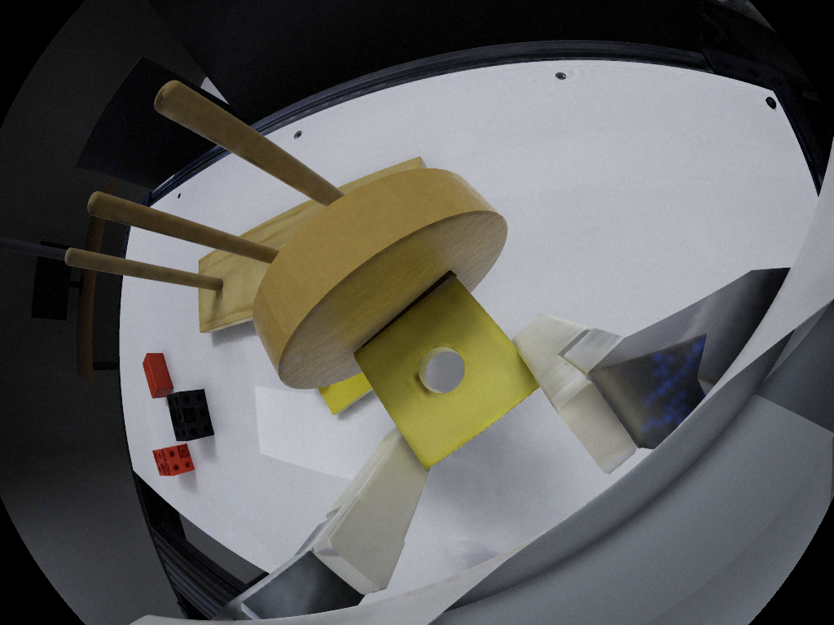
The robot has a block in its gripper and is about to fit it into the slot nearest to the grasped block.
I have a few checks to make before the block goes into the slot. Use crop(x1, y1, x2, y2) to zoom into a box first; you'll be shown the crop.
crop(240, 200, 530, 490)
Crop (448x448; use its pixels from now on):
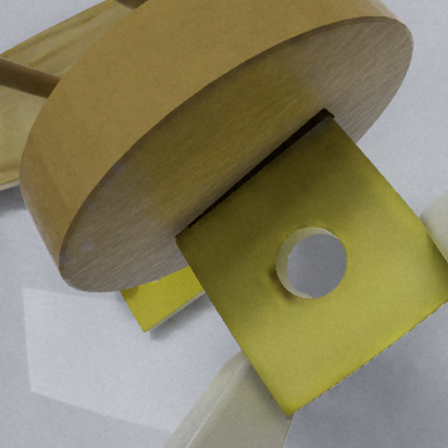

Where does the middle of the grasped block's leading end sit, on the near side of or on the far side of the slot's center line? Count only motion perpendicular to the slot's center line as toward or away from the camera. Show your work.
Leading end at (256, 184), slot at (253, 177)
Gap along the axis ≈ 2.8 mm
Pushed straight in, it lands at (250, 176)
Its miss has a component of 3.3 px to the near side
Scale that way ≈ 1.12 px/mm
Offset = 3.3 / 1.12 = 2.9 mm
Final answer: near side

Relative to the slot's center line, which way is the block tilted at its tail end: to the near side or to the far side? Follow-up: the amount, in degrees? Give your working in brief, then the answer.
If it were straight, the block would be seen about 74° from end-on
It's seen about 65° from end-on
Its tail end leans 74 - 65 = 9° to the near side, so its leading end points to the far side
Final answer: near side, 9 deg

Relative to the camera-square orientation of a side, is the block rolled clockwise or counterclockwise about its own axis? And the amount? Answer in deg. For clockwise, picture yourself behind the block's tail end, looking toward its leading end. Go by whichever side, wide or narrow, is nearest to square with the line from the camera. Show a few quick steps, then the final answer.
Across its leading end, its midline runs from (182, 244) to (333, 122)
Square to the camera, that would run from (177, 241) to (335, 127)
So it's rolled about 7° counterclockwise
Final answer: counterclockwise, 7 deg

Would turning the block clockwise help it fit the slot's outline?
No.

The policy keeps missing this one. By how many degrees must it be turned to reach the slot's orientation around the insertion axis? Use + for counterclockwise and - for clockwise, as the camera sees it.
9°

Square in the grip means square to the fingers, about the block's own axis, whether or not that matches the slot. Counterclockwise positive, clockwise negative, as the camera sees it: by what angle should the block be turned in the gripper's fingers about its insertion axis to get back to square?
8°

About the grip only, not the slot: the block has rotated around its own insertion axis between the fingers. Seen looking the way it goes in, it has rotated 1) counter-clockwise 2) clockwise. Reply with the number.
2

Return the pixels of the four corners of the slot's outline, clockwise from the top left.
(172, 238), (324, 107), (335, 116), (195, 236)

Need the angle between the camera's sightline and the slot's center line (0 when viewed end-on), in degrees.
74 deg

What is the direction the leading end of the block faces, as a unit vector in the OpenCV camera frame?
[-0.55, -0.72, 0.42]

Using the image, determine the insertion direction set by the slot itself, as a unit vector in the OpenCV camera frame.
[-0.58, -0.77, 0.27]

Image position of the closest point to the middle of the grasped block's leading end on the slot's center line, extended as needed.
(259, 186)
